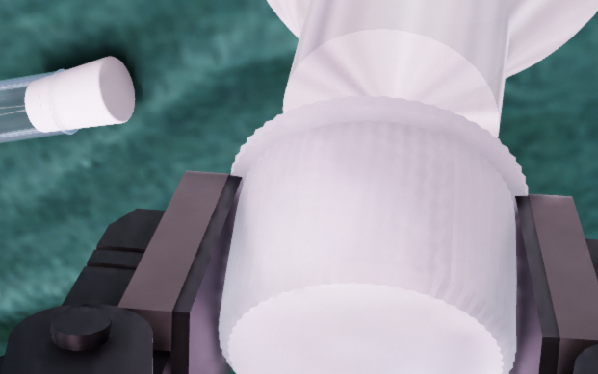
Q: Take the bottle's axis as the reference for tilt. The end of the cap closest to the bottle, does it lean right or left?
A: It leans left.

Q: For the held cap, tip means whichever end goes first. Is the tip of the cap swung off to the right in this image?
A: No.

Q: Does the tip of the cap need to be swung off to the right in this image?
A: Yes.

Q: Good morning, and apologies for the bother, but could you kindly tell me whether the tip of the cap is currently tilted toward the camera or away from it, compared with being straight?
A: Toward

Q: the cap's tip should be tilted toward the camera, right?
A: no

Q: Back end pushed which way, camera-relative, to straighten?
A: Toward the camera.

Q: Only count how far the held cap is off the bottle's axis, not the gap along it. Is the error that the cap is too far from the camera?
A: Yes
